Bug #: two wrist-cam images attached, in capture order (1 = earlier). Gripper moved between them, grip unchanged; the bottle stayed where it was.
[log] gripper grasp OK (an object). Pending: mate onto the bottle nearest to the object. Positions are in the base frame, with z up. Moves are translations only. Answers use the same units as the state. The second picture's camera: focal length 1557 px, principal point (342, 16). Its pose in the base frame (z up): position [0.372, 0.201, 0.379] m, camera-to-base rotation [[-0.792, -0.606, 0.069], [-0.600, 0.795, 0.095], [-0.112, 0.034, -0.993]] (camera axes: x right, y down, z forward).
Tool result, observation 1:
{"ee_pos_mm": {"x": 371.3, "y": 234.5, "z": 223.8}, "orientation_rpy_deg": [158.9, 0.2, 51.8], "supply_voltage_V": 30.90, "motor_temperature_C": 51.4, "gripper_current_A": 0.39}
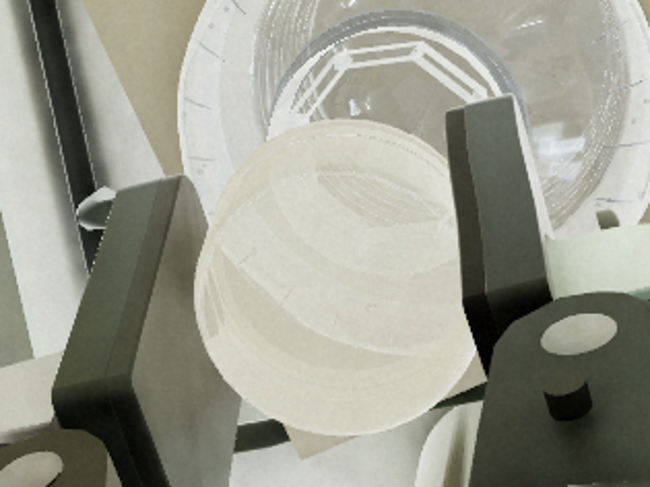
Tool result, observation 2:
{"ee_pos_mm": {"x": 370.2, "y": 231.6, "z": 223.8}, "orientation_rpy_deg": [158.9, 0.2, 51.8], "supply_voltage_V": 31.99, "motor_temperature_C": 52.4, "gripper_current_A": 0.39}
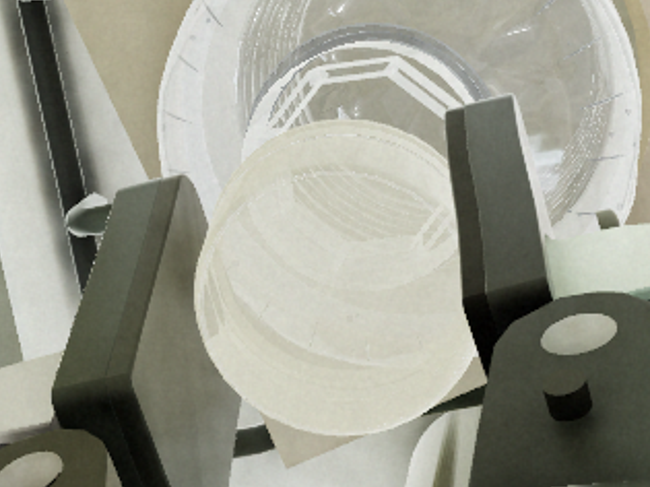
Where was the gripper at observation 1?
{"x": 371.3, "y": 234.5, "z": 223.8}
